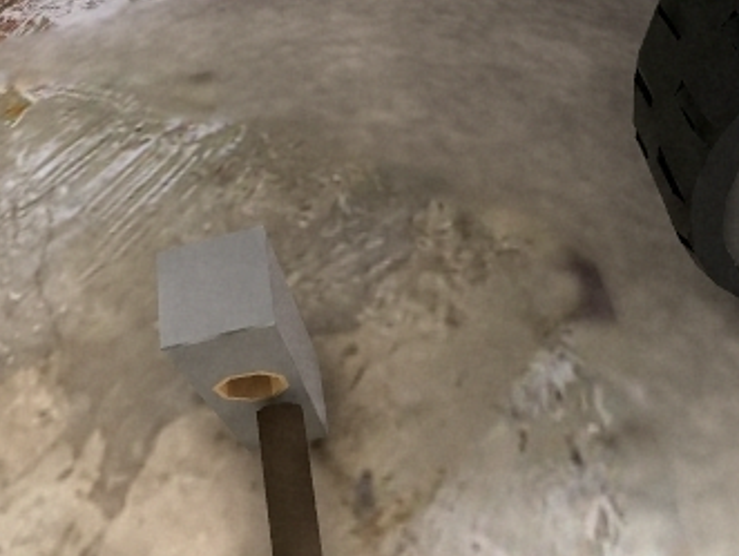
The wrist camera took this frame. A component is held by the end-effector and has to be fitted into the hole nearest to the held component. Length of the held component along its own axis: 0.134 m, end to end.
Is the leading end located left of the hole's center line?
No

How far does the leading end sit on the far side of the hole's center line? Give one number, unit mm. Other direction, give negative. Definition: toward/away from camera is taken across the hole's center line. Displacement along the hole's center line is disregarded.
9.1

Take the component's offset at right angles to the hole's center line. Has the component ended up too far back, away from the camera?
Yes

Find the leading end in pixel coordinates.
[279, 410]

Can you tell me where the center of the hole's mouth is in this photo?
[251, 387]

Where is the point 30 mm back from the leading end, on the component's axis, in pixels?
[294, 525]

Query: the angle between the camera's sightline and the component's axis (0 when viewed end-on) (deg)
66°

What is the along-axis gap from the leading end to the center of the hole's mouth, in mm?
3.1 mm

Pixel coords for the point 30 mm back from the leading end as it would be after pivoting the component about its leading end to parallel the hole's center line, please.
[293, 525]

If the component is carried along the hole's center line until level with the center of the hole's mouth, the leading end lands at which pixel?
[278, 399]
